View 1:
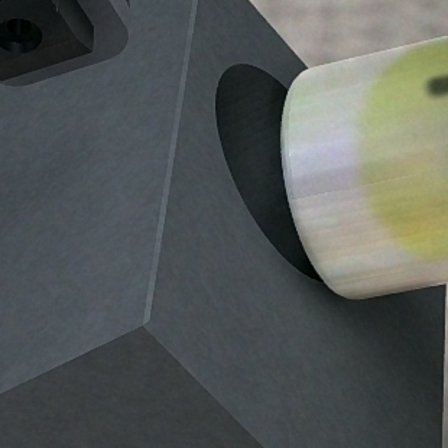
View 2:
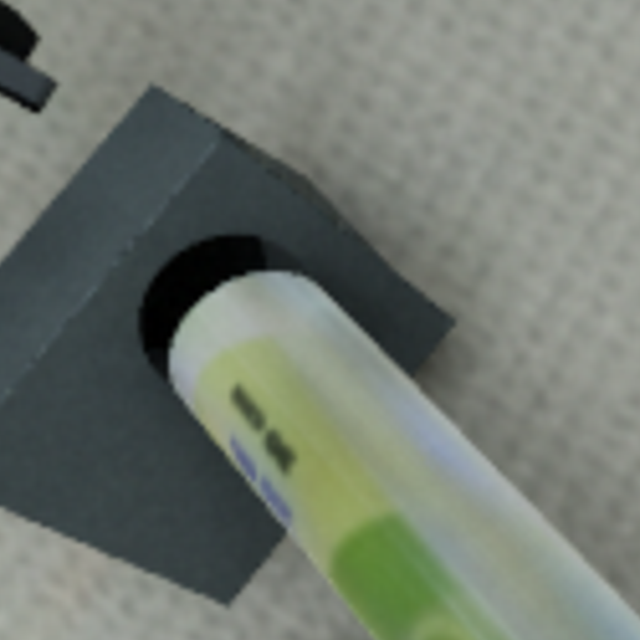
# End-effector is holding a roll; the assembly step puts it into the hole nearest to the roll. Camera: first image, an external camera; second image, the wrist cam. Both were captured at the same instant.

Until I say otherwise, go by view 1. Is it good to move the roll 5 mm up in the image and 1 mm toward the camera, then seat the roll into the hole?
Not yet. Swing the roll's back end 14 degrees up in the image and 2 degrees toward the camera, pivoting on its leading end. Then make that move, and guide it straight in.

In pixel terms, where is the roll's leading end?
(325, 185)

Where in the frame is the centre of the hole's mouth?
(287, 172)

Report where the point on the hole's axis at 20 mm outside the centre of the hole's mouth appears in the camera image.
(391, 119)

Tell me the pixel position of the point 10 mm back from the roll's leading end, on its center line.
(383, 173)

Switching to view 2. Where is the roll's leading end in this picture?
(252, 342)

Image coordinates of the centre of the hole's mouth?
(233, 319)

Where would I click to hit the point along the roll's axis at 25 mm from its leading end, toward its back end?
(308, 406)

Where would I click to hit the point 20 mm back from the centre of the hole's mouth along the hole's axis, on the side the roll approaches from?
(268, 352)

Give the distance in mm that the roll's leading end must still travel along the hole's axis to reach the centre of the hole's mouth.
4 mm

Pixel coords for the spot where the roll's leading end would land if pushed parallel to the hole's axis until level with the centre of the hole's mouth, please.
(245, 335)

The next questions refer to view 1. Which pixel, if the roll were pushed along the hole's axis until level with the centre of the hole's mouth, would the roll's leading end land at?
(303, 196)

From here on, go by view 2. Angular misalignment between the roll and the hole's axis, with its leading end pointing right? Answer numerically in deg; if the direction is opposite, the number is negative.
-3

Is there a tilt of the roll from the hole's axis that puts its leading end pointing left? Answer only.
yes
